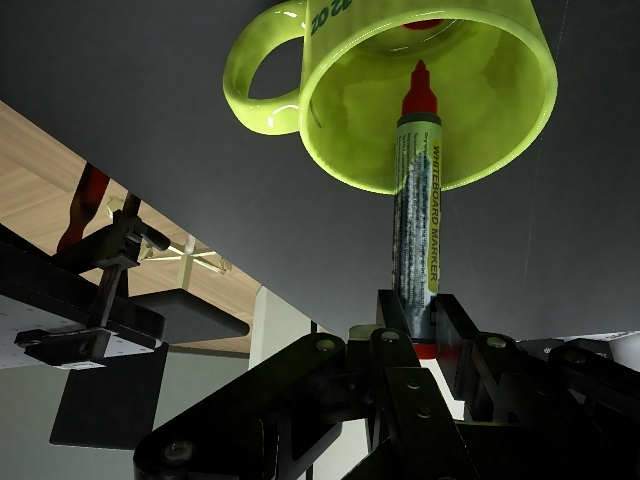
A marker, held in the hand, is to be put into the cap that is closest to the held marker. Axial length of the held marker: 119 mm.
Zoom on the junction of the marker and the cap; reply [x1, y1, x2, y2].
[310, 0, 510, 200]
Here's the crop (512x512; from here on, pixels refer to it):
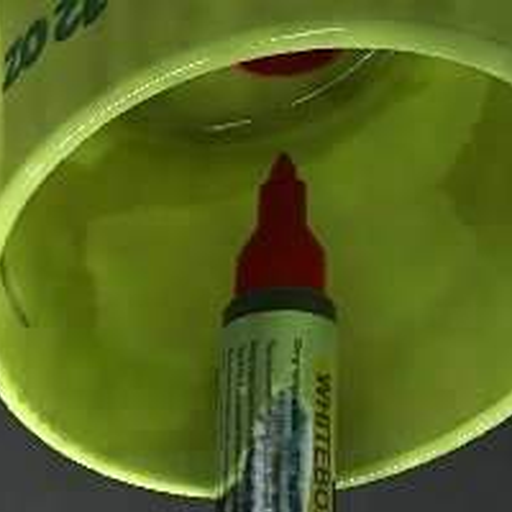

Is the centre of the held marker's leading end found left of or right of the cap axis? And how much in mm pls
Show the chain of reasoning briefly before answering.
Leading end at (283, 153), cap at (285, 53)
Gap along the axis ≈ 13.6 mm
Pushed straight in, it lands at (285, 66)
Its miss has a component of 0.7 px right
Scale that way ≈ 6.51 px/mm
Offset = 0.7 / 6.51 = 0.1 mm
Answer: right, 0.1 mm

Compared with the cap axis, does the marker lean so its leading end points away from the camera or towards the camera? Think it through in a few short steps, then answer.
If it were straight, the marker would be seen about 70° from end-on
It's seen about 59° from end-on
Its tail end leans 70 - 59 = 11° towards the camera, so its leading end points away from the camera
Answer: away

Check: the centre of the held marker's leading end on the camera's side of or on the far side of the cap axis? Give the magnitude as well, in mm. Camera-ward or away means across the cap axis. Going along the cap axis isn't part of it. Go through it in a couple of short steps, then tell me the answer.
Leading end at (283, 153), cap at (285, 53)
Gap along the axis ≈ 13.6 mm
Pushed straight in, it lands at (285, 66)
Its miss has a component of 13.7 px away from the camera
Scale that way ≈ 2.88 px/mm
Offset = 13.7 / 2.88 = 4.8 mm
Answer: far side, 4.8 mm

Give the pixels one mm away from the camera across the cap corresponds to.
3.0

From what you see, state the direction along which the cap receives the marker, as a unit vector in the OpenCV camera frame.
[0.01, -1.00, -0.04]

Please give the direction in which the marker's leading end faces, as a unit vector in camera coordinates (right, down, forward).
[0.06, -0.99, 0.14]

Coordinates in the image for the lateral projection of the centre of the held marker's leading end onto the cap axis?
(283, 141)

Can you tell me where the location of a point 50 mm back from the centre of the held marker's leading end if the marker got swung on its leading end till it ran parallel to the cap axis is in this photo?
(275, 465)
